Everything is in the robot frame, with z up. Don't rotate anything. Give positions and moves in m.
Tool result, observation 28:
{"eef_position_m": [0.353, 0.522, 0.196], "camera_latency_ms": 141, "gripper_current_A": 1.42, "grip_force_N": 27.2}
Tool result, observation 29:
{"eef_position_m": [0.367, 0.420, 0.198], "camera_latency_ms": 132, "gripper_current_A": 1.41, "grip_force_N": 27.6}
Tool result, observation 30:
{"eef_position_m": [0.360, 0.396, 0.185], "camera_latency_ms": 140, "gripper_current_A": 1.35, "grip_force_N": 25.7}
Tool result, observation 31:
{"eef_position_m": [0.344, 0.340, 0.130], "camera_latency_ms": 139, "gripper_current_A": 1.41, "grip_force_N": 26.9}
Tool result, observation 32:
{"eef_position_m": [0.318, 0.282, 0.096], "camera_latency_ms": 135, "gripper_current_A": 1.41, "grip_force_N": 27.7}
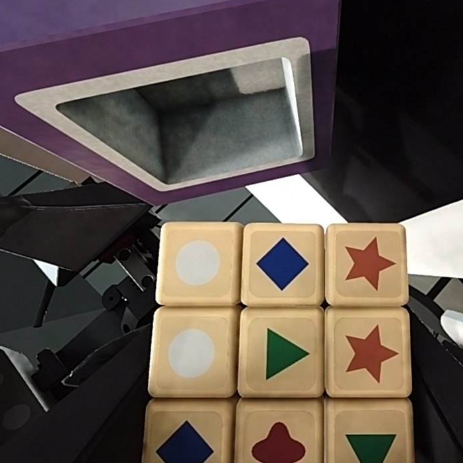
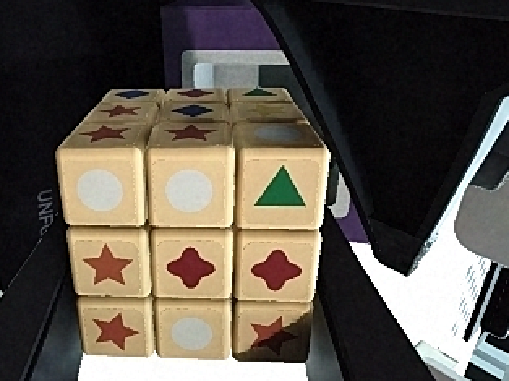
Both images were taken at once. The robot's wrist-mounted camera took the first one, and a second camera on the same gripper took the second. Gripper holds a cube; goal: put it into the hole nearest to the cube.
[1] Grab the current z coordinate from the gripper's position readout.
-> 0.096 m
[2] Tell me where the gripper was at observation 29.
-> [0.367, 0.420, 0.198]
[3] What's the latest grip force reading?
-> 27.7 N
